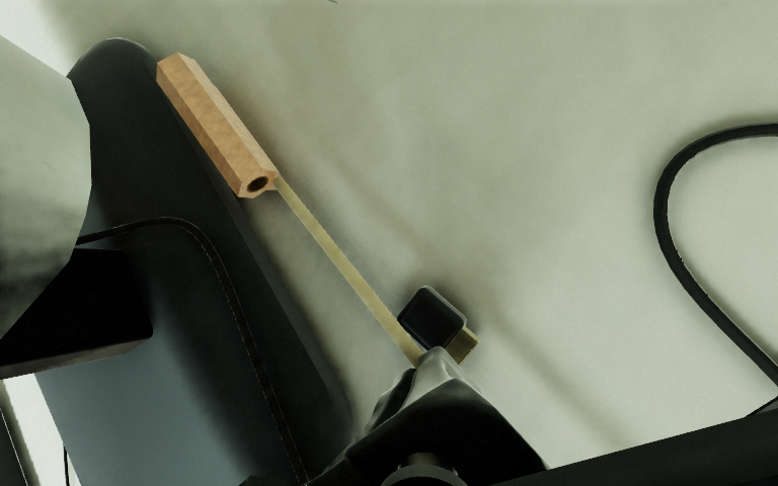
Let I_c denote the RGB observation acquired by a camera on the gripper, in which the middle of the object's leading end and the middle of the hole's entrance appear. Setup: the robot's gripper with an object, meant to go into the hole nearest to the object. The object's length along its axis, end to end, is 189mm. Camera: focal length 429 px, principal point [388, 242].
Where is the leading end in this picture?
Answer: [277, 180]
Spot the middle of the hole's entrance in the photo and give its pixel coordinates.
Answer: [257, 184]
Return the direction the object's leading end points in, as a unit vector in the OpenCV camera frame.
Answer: [-0.62, -0.73, 0.31]
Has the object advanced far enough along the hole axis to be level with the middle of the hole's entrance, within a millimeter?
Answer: yes
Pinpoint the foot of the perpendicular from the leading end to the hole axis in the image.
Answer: [258, 185]
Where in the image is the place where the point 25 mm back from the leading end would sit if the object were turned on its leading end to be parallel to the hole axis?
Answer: [314, 231]
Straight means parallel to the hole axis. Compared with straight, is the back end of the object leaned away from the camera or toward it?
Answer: Toward the camera
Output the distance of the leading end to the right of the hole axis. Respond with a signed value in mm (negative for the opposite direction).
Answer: 6.6
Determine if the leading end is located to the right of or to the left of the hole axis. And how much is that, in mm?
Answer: right, 6.6 mm
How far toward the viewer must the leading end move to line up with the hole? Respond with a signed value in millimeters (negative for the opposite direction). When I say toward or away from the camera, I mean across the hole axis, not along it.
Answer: 4.4
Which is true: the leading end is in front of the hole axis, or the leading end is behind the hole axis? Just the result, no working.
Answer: behind
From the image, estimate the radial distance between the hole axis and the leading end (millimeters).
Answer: 7.9 mm
